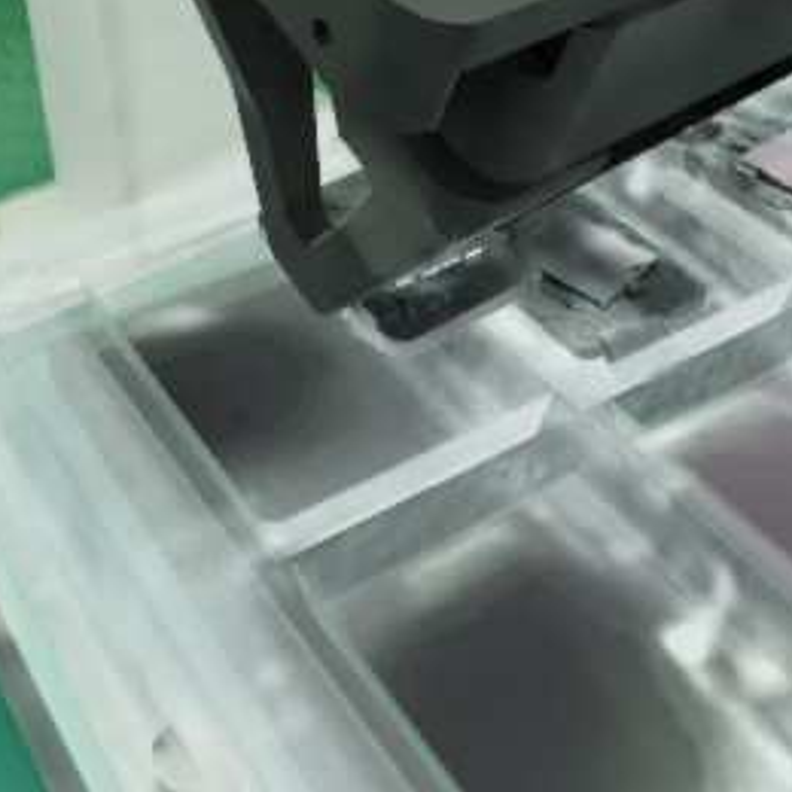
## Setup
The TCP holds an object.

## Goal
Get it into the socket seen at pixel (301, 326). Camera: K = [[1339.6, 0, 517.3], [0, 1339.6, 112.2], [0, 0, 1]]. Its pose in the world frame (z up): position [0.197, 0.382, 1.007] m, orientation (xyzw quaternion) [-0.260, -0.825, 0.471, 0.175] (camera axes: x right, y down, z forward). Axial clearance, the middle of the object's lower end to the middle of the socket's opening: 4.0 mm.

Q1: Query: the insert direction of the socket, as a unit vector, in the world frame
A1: [0.00, 0.00, -1.00]

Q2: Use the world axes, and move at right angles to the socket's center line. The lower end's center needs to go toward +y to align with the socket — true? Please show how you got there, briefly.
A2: Move to the right ≈ -14.6 mm, along [-0.87, 0.49, 0.00]
Move further from the camera ≈ -11.1 mm, along [-0.49, -0.87, 0.00]
y: -14.6 × 0.49 + -11.1 × -0.87 = 2.5 mm
=> yes

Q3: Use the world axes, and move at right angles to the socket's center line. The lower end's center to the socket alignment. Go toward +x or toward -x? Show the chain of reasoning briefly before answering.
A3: Move to the right ≈ -14.6 mm, along [-0.87, 0.49, 0.00]
Move further from the camera ≈ -11.1 mm, along [-0.49, -0.87, 0.00]
x: -14.6 × -0.87 + -11.1 × -0.49 = 18.1 mm
=> +x

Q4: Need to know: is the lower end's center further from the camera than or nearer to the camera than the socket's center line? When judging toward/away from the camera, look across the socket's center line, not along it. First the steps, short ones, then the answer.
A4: Lower end at [396, 257], socket at [301, 326]
Gap along the axis ≈ 4.0 mm
Pushed straight in, it lands at [396, 278]
Its miss has a component of 44.7 px further from the camera
Scale that way ≈ 4.03 px/mm
Offset = 44.7 / 4.03 = 11.1 mm
=> further

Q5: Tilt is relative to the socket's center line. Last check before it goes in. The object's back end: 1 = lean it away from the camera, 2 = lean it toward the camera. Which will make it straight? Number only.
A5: 1

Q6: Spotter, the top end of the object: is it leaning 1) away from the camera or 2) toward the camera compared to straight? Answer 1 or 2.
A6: 2

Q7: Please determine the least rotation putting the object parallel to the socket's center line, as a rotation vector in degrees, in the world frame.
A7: [4, 0, 0]

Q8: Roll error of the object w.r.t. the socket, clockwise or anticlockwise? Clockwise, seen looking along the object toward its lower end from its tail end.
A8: anticlockwise

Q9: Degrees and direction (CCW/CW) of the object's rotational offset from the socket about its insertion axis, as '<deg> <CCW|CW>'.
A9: 6 CCW

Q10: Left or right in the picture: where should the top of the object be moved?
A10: Left

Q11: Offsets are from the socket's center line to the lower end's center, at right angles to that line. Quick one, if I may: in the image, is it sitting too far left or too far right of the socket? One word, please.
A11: right

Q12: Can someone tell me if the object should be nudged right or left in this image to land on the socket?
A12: It should be nudged left.
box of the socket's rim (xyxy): [74, 184, 552, 527]
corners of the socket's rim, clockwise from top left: [74, 269], [328, 184], [552, 390], [263, 527]
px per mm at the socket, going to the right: 6.8
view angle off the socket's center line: 51 degrees
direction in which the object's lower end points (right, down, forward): [-0.08, 0.84, 0.54]
